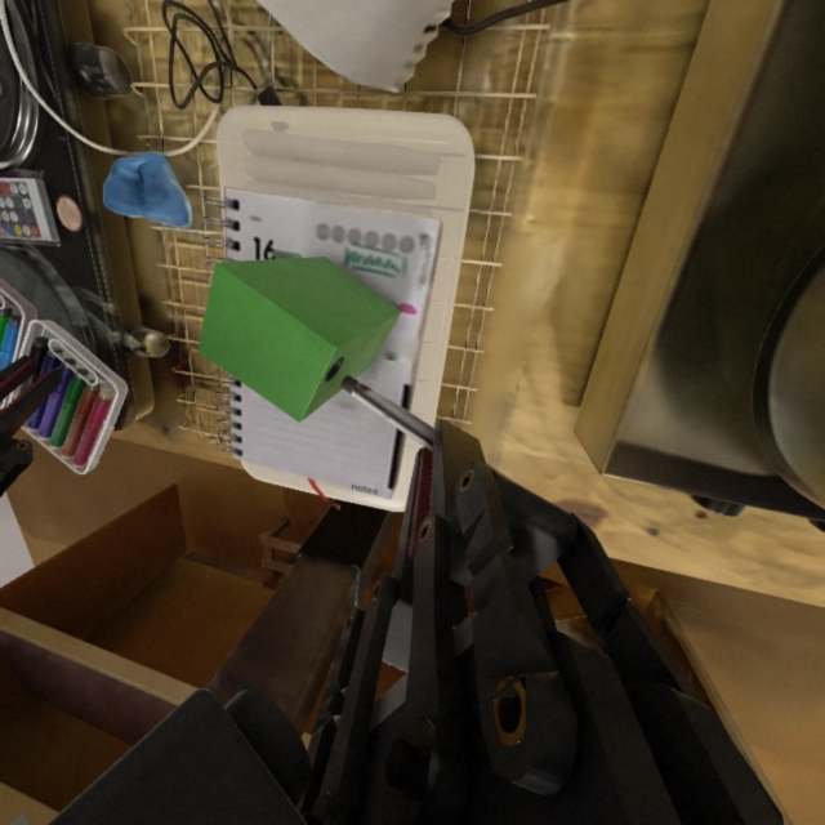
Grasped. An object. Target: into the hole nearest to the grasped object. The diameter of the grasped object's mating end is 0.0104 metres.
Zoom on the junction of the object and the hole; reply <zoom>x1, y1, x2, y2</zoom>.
<zoom>300, 320, 430, 450</zoom>
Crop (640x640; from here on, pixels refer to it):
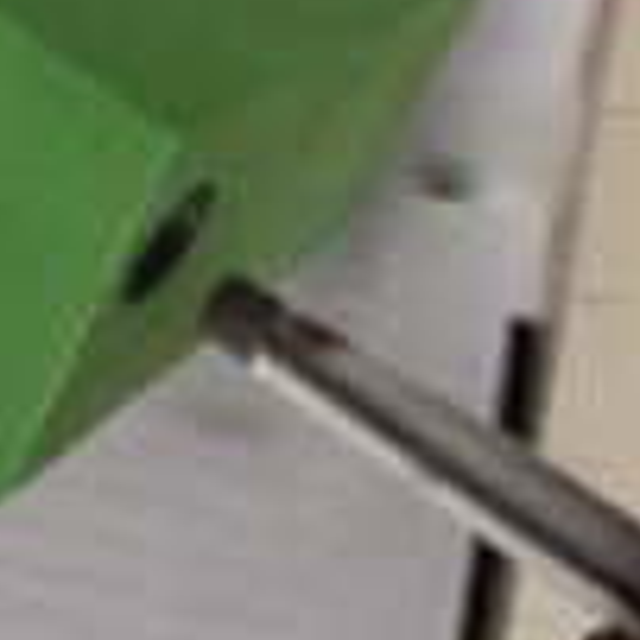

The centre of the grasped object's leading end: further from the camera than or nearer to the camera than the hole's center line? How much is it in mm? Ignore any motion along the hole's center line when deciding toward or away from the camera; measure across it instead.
Can't tell exactly from this view: probably between 0 mm and 11 mm further. A closer look or another angle would help.

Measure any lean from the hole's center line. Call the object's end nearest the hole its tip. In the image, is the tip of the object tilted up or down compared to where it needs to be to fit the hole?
down

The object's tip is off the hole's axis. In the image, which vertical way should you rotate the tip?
Up

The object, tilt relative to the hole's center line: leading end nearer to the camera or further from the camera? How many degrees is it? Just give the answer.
1.2 degrees further

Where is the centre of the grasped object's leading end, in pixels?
(214, 299)

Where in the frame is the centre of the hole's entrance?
(169, 245)

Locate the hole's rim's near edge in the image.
(155, 235)

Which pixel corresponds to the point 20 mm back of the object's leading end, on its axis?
(377, 407)

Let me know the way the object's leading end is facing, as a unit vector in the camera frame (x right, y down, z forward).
[-0.83, -0.55, 0.00]

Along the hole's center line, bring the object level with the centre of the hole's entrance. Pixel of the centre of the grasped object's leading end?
(170, 268)

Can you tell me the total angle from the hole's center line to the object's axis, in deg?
1.9
